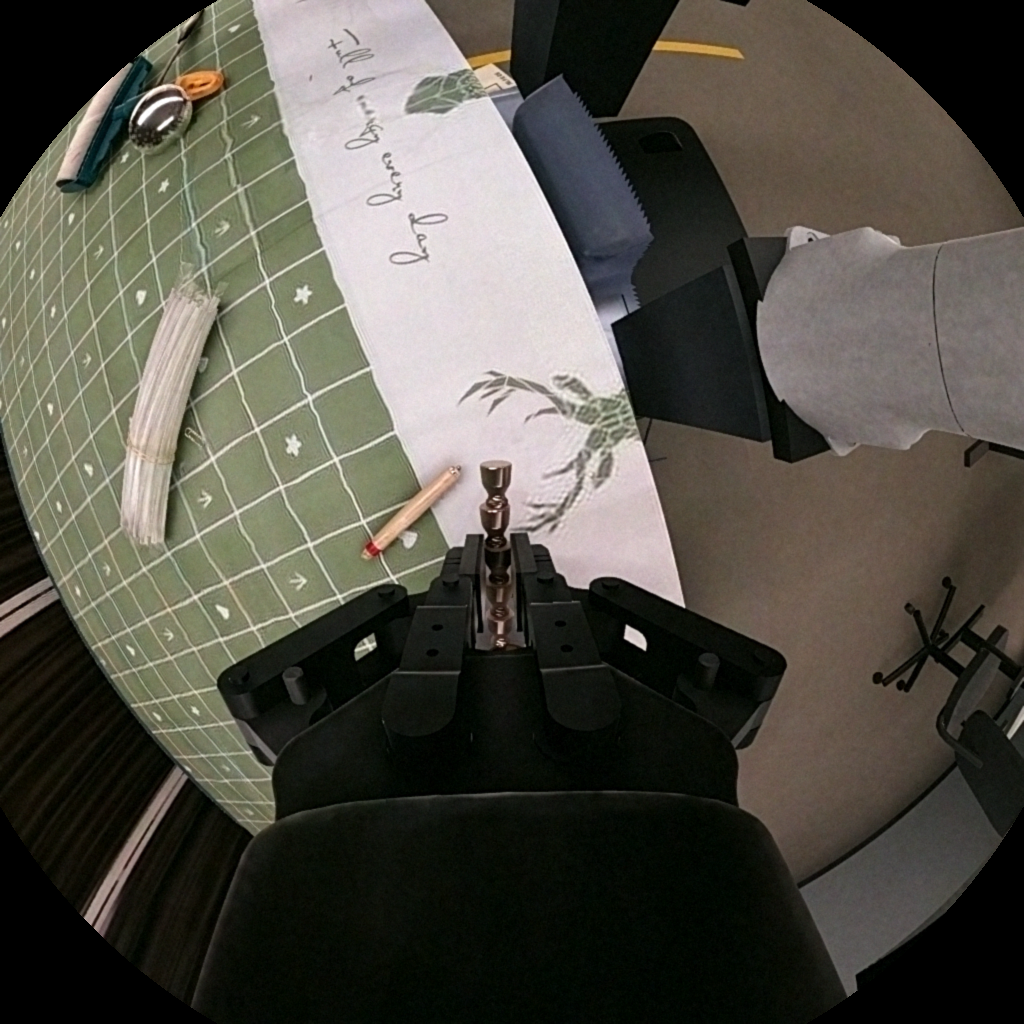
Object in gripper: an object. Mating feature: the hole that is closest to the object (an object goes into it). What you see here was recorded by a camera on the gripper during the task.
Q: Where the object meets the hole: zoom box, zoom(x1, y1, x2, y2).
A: zoom(410, 530, 550, 670)
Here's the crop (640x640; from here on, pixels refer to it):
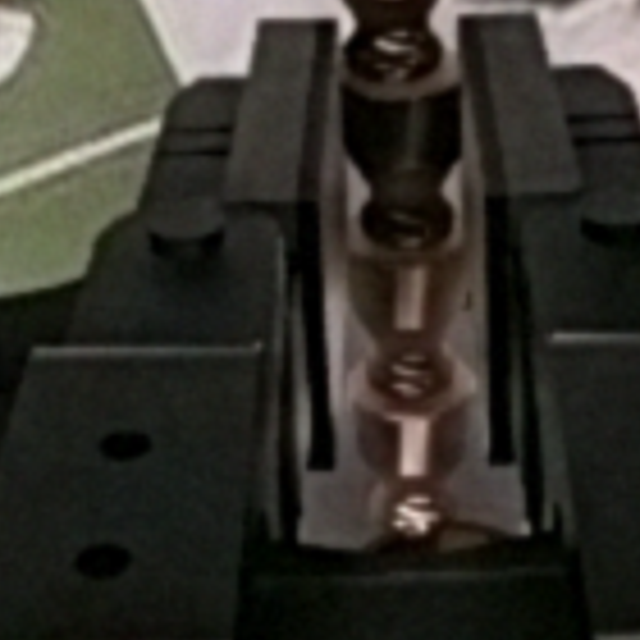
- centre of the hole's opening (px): (444, 579)
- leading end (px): (415, 514)
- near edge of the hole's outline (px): (447, 633)
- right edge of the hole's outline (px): (532, 574)
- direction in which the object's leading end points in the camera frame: [0.02, 0.94, 0.34]
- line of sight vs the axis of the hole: 53°
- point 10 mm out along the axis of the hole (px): (440, 495)
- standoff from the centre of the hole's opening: 5.5 mm
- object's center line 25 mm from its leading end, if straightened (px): (403, 288)
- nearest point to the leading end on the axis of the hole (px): (442, 533)
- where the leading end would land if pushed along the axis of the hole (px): (417, 559)
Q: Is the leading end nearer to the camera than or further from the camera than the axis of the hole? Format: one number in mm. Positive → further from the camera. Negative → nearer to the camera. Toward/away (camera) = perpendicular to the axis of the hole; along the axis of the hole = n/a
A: 3.4
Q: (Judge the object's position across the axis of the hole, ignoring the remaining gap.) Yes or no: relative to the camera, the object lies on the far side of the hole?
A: Yes
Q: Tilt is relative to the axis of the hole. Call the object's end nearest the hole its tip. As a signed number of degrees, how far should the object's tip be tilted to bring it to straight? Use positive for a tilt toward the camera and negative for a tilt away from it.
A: +3°
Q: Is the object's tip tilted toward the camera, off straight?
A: No.
